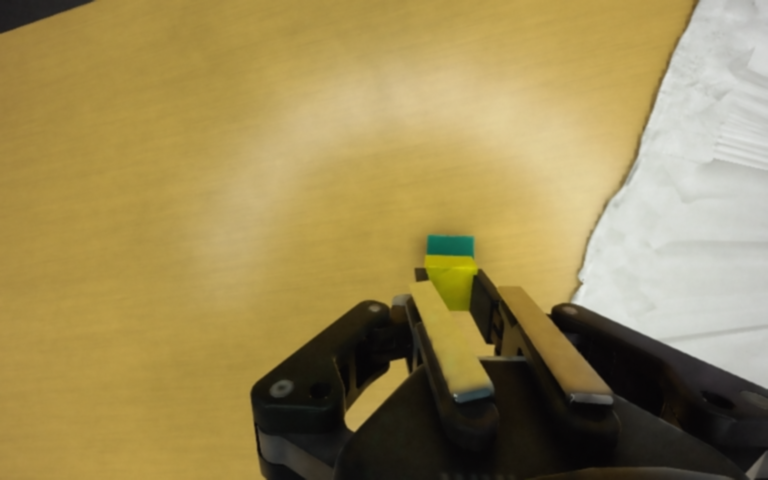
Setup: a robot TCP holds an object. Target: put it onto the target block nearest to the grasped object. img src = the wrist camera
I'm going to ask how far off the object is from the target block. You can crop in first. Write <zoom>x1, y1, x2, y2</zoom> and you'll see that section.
<zoom>380, 210, 530, 360</zoom>
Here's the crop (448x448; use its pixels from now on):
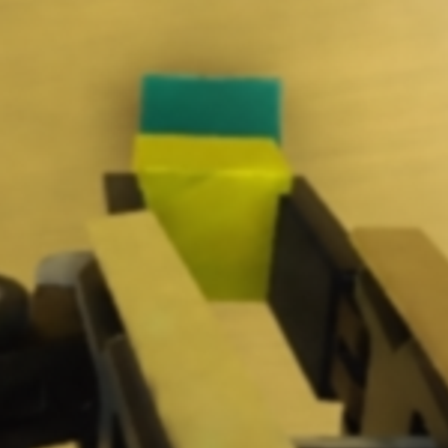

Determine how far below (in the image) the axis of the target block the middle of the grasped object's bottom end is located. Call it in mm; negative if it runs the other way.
10

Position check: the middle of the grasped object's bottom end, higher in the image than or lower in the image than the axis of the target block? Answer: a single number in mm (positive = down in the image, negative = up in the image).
10

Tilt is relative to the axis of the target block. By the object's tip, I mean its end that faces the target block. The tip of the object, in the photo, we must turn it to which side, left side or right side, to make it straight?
right

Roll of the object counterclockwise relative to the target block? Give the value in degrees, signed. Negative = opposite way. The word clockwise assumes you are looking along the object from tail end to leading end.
-1

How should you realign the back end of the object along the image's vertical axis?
Tilt it up
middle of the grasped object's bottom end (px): (197, 198)
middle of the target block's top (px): (209, 141)
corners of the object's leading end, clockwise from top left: (134, 132), (274, 137), (258, 260), (125, 255)
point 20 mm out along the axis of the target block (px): (212, 144)

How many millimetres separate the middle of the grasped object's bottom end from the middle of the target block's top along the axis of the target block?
Can't tell exactly when looking along the axis: roughly 13 to 34 mm. A side view would settle it.
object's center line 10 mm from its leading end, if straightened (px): (199, 203)
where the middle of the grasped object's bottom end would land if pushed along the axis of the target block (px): (195, 189)
